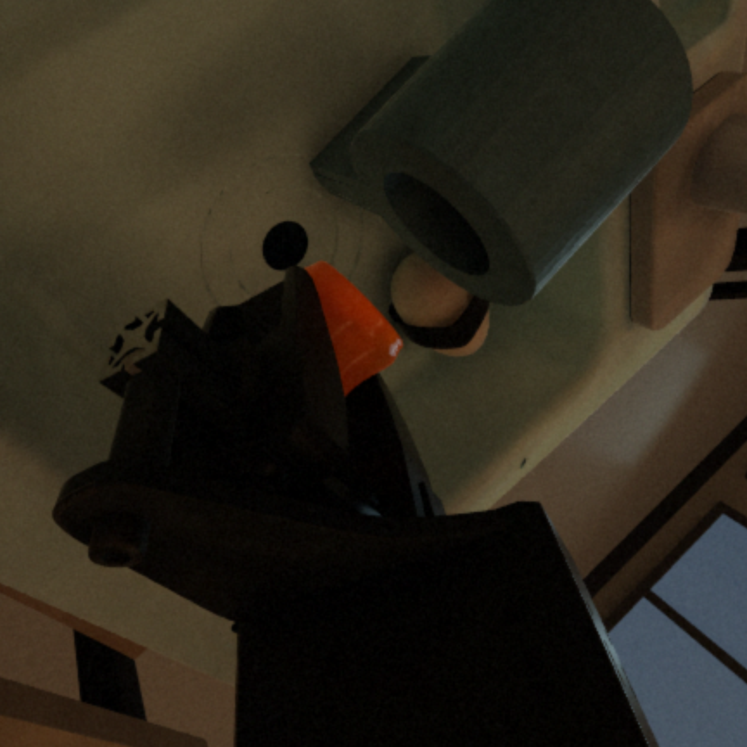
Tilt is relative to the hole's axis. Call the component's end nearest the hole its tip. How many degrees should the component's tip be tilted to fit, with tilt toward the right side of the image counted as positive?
-2°
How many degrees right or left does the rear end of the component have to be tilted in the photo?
2° right.
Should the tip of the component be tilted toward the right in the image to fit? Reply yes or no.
no
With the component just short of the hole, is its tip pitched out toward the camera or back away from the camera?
Out toward the camera
